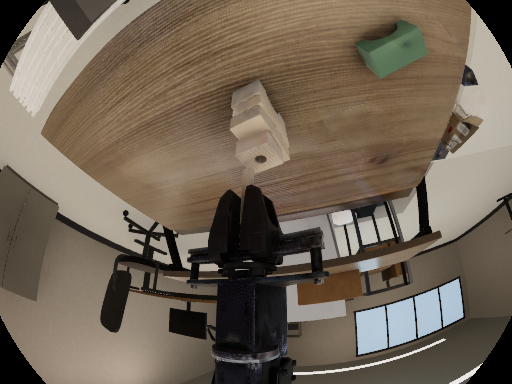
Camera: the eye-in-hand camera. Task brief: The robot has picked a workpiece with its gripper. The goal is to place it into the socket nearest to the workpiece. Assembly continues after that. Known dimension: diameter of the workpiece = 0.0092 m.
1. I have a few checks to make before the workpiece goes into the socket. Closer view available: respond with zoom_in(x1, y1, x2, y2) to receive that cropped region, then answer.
zoom_in(200, 120, 300, 220)
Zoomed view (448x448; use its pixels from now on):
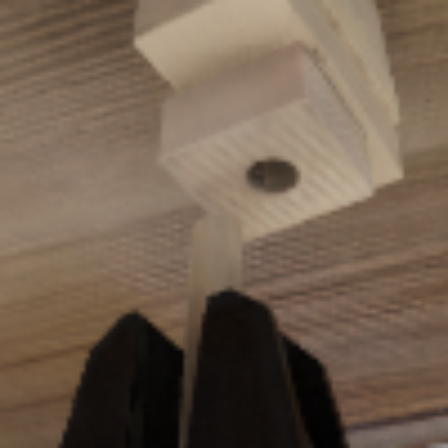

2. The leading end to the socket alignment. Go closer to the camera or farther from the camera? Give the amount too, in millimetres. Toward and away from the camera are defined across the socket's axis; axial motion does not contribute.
6.9 mm closer

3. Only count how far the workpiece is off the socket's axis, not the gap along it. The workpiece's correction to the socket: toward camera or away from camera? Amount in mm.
Toward camera, 6.9 mm.

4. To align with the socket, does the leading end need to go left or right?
Right

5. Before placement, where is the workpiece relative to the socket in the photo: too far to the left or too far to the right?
It's too far to the left.
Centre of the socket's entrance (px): (272, 178)
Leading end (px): (216, 229)
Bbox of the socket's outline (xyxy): [246, 160, 298, 195]
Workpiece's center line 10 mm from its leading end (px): (215, 273)
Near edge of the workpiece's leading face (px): (216, 213)
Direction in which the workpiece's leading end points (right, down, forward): [0.01, -0.84, 0.55]
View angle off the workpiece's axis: 50.8°
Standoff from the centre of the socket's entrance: 6.3 mm
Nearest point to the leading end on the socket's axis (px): (273, 204)
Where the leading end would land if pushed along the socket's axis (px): (217, 203)
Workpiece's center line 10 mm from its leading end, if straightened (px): (216, 273)
